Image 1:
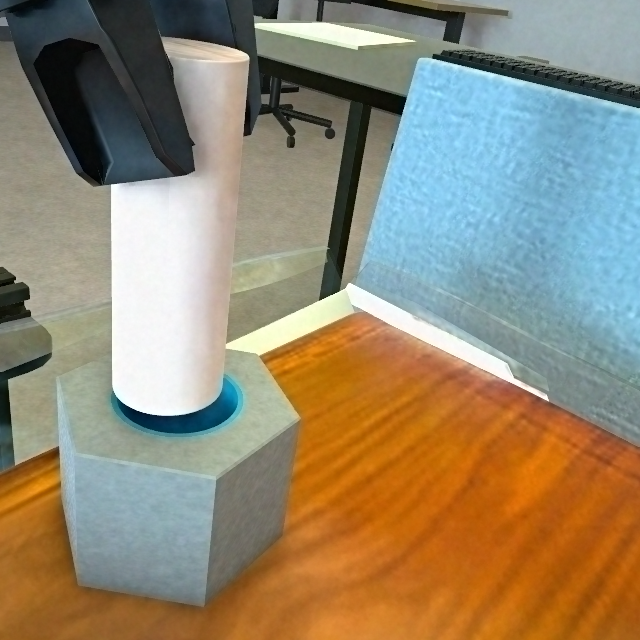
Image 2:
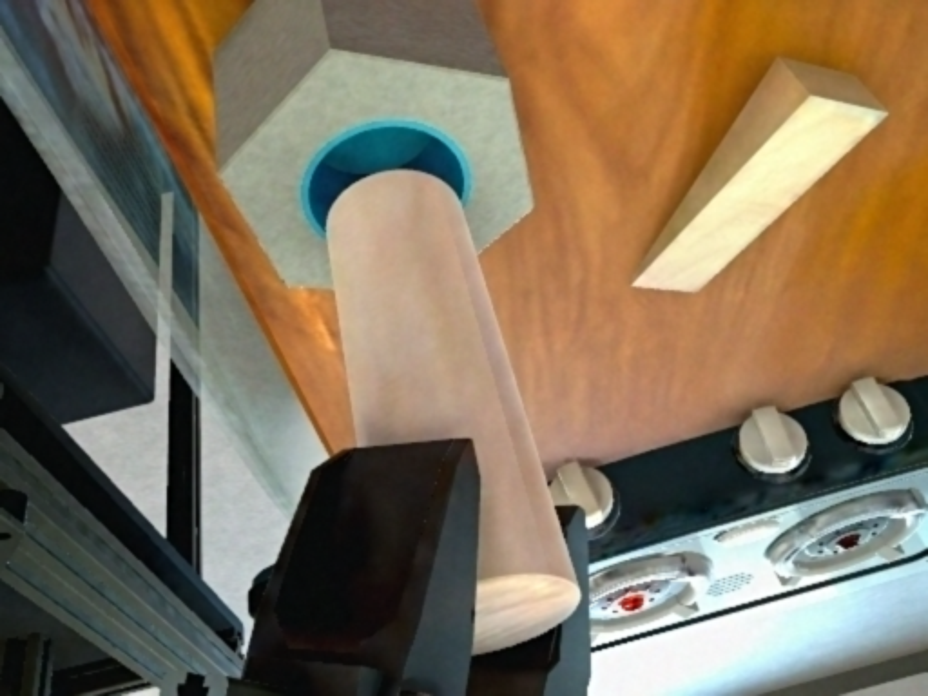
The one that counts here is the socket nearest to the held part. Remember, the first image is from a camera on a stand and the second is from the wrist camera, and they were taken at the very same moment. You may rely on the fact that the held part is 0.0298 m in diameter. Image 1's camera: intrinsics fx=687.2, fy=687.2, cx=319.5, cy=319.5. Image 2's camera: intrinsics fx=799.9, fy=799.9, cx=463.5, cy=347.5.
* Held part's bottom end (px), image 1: (168, 384)
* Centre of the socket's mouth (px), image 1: (178, 396)
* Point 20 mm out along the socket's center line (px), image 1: (182, 336)
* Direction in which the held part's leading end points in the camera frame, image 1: [-0.13, 0.87, 0.47]
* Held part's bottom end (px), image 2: (395, 223)
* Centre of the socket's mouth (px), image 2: (387, 193)
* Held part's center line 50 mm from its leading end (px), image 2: (437, 411)
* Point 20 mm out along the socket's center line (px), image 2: (402, 256)
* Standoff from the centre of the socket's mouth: 5.8 mm
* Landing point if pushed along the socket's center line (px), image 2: (391, 206)
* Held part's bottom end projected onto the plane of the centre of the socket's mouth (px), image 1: (167, 401)
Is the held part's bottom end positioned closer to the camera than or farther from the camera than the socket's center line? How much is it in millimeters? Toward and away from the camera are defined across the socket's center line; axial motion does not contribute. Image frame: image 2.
Farther, 3.9 mm
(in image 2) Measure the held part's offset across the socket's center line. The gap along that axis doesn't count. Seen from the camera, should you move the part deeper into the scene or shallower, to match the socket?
Shallower
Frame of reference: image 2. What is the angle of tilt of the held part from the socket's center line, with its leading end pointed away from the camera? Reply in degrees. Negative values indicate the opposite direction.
0
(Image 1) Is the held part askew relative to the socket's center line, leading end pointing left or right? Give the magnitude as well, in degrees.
0°
